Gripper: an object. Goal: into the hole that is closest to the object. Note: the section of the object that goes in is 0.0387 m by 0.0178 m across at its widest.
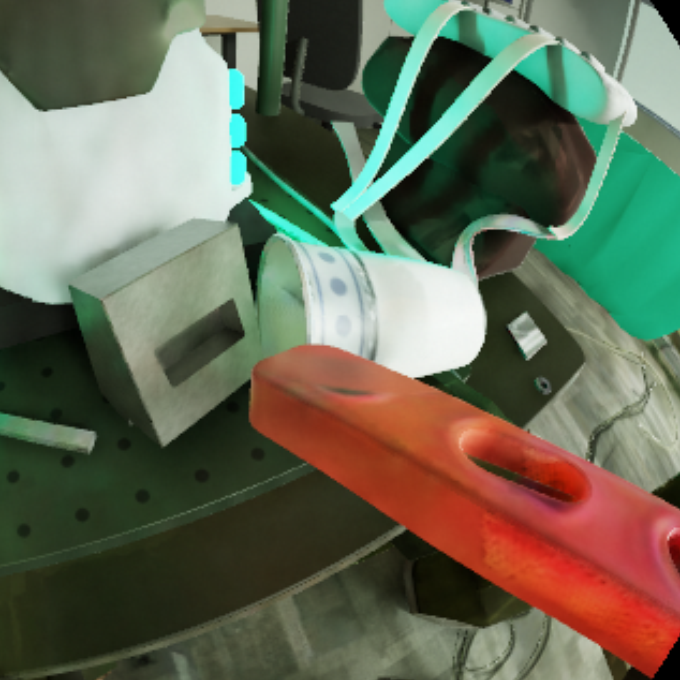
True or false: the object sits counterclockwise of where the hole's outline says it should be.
False.

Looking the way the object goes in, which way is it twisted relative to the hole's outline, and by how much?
Clockwise, 19°

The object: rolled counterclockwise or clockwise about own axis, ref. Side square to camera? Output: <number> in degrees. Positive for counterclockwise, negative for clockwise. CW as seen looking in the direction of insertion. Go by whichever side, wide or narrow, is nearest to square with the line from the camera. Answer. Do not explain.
33
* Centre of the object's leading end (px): (277, 375)
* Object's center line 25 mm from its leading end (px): (344, 410)
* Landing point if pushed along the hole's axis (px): (204, 340)
